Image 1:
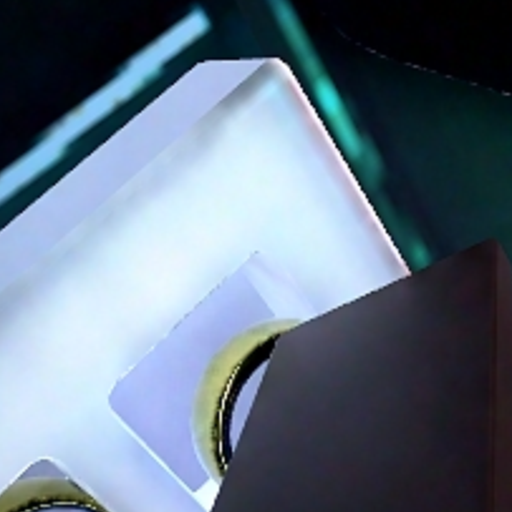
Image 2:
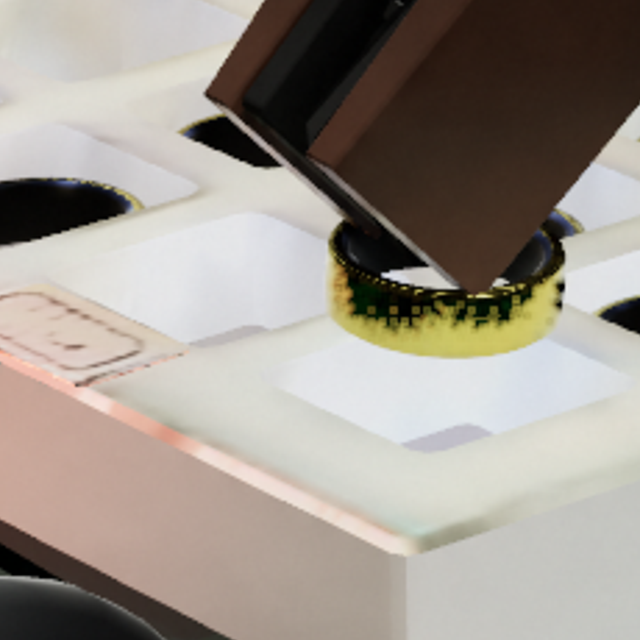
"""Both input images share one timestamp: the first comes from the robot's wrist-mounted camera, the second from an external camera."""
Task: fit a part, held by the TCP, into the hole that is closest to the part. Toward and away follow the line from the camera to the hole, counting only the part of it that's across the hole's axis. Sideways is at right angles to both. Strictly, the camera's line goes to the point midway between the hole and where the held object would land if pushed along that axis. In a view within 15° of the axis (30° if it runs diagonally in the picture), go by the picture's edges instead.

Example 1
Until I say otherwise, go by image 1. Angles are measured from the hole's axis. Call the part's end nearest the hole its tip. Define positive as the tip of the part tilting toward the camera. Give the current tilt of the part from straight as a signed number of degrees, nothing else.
-5
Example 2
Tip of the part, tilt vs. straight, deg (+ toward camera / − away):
-5°
